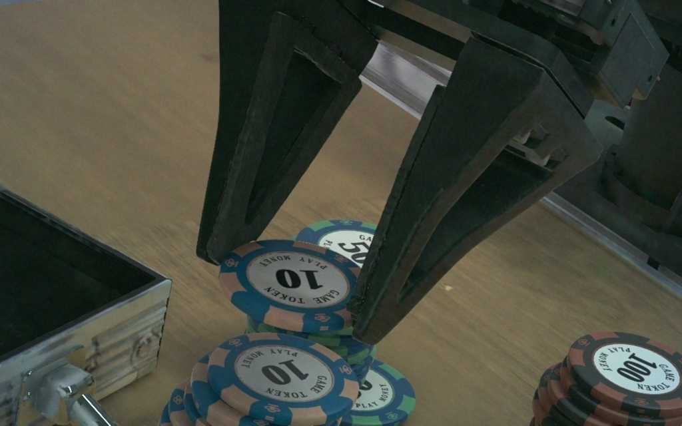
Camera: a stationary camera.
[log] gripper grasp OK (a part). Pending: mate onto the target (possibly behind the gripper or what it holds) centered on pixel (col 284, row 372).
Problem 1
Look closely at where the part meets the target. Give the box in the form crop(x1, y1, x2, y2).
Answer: crop(130, 156, 400, 426)
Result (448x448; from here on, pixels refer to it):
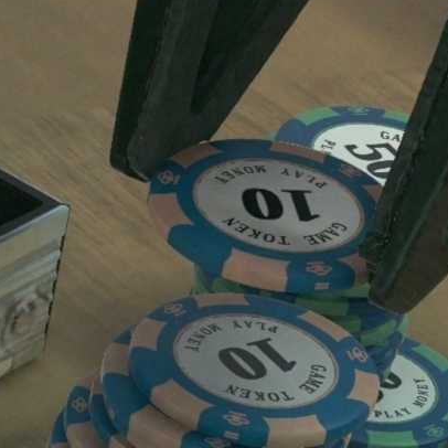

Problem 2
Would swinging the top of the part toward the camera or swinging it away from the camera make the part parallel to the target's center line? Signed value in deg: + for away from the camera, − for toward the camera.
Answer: 1

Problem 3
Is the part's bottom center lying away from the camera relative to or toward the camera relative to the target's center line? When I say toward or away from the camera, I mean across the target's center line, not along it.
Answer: toward

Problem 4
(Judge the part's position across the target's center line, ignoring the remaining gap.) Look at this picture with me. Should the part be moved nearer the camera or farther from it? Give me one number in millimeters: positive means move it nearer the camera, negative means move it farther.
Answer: -3.5 mm
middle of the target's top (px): (256, 359)
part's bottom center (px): (275, 222)
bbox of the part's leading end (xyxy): [146, 153, 402, 295]
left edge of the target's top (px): (131, 332)
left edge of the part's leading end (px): (147, 196)
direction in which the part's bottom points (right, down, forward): [-0.18, 0.86, 0.48]
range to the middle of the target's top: 53.5 cm
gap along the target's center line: 26.9 mm
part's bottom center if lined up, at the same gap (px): (288, 213)
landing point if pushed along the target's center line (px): (243, 368)
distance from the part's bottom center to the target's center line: 3.9 mm
